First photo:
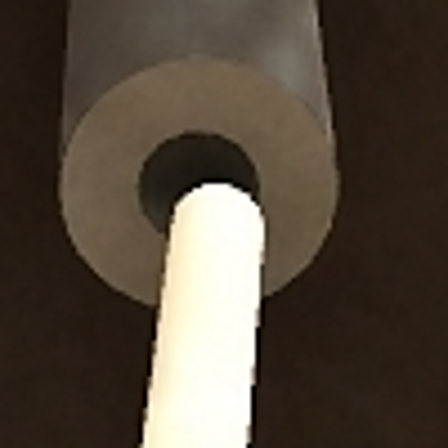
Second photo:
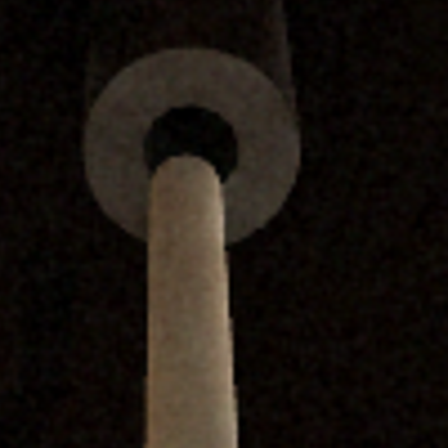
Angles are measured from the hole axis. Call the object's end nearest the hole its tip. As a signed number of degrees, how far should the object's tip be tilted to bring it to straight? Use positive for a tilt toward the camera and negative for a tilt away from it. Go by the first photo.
-2°
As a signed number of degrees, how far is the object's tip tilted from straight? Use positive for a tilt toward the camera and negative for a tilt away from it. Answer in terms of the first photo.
+2°
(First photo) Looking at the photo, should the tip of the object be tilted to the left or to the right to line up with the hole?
To the left.
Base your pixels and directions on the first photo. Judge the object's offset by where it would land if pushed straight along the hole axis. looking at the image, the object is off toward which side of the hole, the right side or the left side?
the right side
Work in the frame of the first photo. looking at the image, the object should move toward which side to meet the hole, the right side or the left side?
the left side
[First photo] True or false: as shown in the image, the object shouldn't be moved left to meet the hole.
False
